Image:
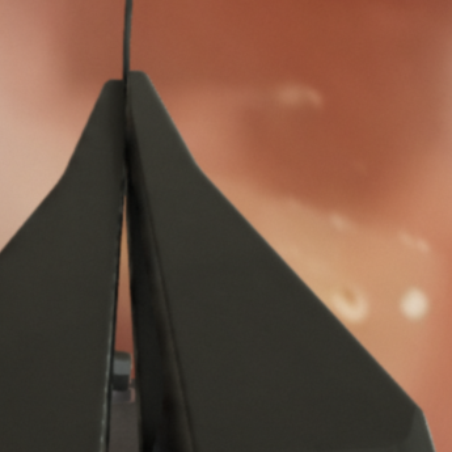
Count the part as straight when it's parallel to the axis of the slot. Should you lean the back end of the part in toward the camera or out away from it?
away
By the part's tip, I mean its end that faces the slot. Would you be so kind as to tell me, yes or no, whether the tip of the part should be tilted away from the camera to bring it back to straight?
No
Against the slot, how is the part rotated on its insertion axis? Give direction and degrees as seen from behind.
Clockwise 9°
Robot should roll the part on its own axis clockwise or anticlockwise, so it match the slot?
anticlockwise
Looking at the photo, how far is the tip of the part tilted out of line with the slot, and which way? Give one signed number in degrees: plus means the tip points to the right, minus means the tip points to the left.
-3°
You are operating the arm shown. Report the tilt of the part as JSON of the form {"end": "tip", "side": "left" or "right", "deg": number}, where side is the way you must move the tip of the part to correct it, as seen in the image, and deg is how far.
{"end": "tip", "side": "right", "deg": 3}
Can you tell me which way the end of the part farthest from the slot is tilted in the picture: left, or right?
Right
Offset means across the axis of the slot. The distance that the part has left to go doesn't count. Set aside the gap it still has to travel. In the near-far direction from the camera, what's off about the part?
It's too far from the camera.
